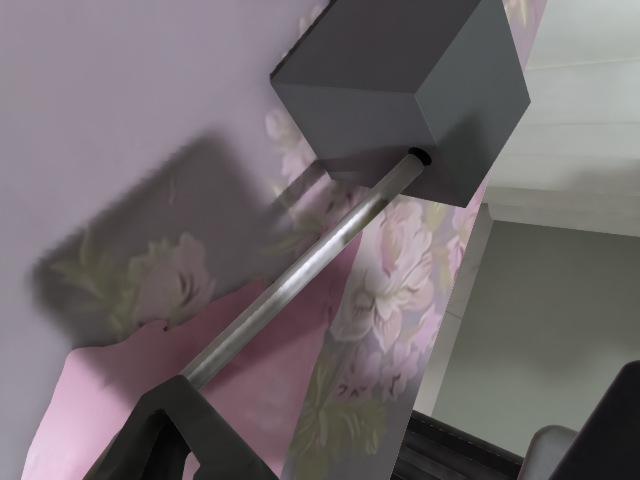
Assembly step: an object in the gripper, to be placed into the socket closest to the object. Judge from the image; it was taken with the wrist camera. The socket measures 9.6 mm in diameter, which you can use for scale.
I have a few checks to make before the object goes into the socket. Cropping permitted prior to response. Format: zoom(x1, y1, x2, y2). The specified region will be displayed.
zoom(370, 140, 470, 240)
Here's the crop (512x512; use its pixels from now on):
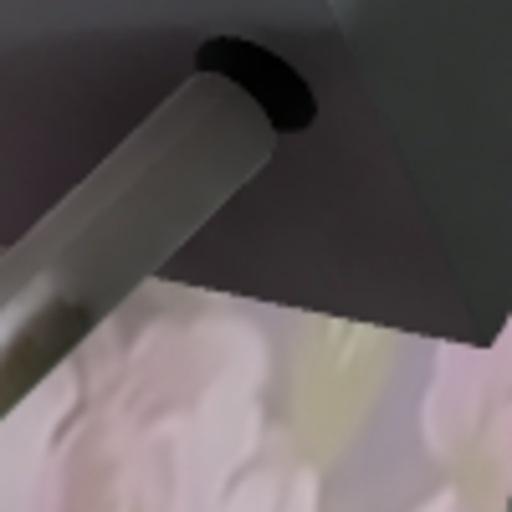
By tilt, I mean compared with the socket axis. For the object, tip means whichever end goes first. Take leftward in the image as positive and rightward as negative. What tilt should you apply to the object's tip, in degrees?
11°
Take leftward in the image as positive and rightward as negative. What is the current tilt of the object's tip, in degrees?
-11°
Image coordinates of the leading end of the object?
[232, 115]
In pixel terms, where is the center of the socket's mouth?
[255, 84]
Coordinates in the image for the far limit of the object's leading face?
[217, 138]
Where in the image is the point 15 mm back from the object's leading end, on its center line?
[94, 249]
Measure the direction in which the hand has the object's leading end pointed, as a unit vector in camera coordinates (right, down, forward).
[0.69, -0.66, 0.32]
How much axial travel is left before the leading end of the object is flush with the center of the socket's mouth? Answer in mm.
2 mm
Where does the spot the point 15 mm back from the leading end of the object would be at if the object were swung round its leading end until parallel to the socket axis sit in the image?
[125, 274]
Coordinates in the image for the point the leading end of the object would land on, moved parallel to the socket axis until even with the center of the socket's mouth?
[245, 95]
